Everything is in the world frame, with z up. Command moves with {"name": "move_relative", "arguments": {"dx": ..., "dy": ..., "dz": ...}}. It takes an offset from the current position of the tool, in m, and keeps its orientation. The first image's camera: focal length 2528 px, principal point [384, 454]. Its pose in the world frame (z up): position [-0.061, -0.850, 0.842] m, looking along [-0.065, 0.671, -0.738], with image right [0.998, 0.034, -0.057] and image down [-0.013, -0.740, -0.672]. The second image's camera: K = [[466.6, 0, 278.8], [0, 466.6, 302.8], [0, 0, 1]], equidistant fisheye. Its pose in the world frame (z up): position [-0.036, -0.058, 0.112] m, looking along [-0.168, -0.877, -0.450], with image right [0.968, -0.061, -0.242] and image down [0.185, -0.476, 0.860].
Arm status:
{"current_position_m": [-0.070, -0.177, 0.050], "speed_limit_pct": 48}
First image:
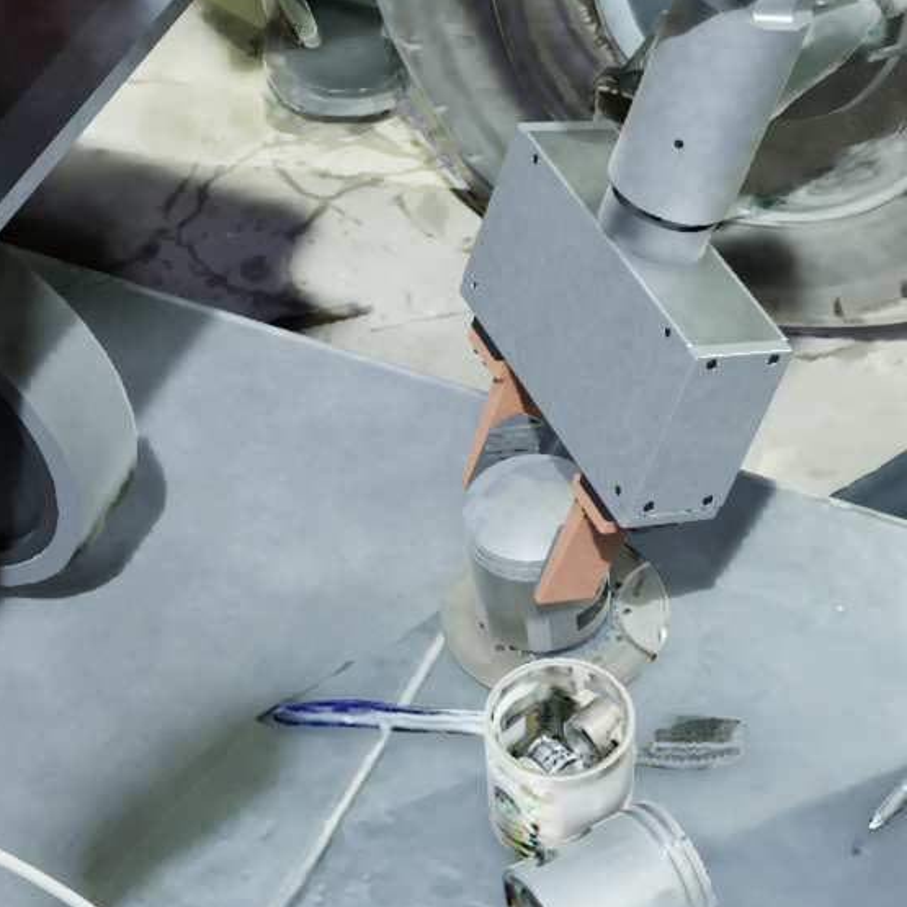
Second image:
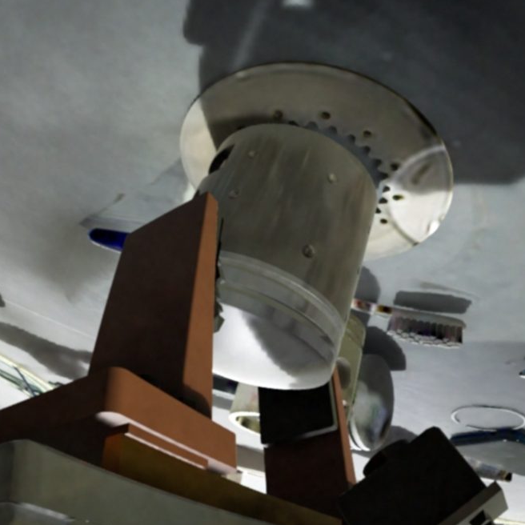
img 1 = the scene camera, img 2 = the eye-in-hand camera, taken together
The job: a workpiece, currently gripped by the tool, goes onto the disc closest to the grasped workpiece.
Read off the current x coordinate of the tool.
-0.070 m
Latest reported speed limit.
48%
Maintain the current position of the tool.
{"name": "move_relative", "arguments": {"dx": 0.000, "dy": 0.000, "dz": 0.000}}
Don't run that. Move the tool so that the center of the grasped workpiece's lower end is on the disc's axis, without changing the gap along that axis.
{"name": "move_relative", "arguments": {"dx": 0.005, "dy": -0.002, "dz": 0.000}}
